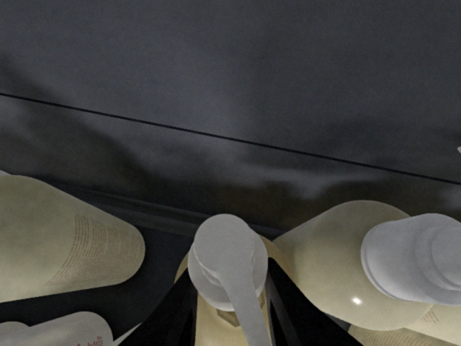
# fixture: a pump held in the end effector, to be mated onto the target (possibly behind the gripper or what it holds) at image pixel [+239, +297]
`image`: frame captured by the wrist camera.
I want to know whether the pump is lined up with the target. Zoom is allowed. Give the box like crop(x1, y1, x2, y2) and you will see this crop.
crop(140, 166, 320, 346)
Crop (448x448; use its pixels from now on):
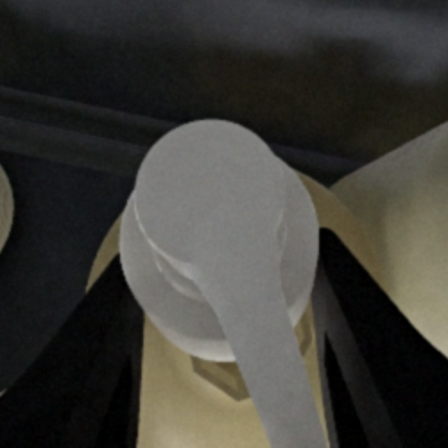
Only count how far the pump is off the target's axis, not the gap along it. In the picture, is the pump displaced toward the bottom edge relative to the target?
No
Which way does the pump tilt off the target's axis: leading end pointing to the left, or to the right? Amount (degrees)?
5 degrees right
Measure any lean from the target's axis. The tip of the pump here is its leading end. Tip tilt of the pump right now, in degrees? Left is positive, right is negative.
-5°
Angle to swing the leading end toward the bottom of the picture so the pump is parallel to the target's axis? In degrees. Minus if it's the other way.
-13
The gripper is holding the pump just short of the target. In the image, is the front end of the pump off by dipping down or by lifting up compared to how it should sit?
down
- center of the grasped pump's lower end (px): (225, 263)
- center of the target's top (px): (247, 327)
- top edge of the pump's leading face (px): (226, 178)
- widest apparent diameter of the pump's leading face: 183 px
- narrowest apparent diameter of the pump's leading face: 175 px
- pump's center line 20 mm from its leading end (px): (218, 232)
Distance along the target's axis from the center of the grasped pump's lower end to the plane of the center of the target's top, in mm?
Hard to tell from nearly end-on: about 4 to 18 mm. A side view would settle it.
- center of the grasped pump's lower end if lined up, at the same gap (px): (253, 337)
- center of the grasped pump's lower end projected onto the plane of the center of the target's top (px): (223, 262)
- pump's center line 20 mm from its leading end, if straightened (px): (229, 265)
